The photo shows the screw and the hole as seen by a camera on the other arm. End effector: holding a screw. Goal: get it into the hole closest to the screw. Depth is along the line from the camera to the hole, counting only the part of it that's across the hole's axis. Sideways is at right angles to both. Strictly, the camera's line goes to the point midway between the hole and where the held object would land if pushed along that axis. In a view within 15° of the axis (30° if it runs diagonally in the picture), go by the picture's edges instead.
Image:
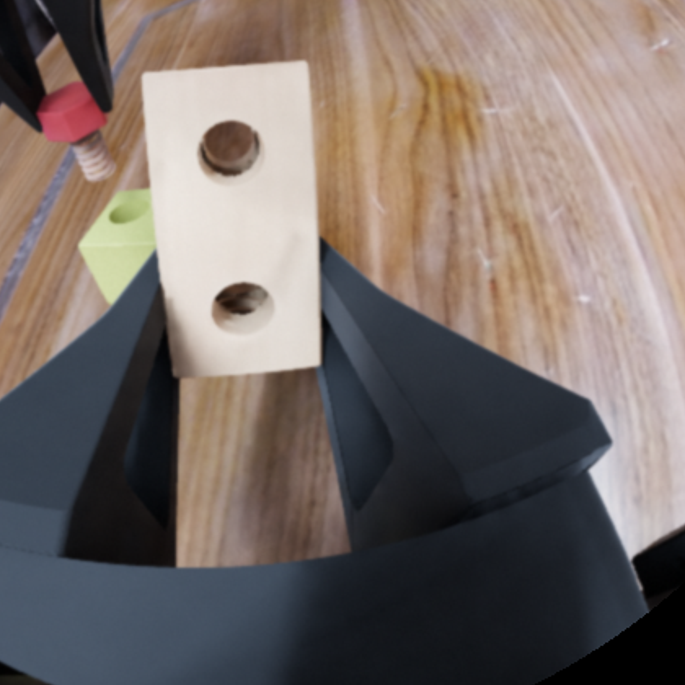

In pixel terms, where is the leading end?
[101, 173]
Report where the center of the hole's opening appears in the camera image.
[128, 211]
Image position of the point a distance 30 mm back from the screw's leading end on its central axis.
[70, 104]
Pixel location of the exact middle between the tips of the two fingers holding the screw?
[77, 113]
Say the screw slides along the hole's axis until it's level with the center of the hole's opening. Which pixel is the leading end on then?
[119, 214]
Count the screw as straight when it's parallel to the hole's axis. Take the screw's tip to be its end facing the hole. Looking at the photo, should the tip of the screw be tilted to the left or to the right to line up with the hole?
To the left.
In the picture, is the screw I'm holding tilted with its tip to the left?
No
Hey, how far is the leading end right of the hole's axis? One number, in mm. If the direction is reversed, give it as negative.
-3.9
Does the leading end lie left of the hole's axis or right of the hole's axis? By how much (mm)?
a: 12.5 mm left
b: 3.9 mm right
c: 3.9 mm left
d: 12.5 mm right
c
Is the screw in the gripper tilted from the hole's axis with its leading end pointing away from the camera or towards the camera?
away
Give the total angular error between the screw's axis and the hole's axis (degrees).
8°
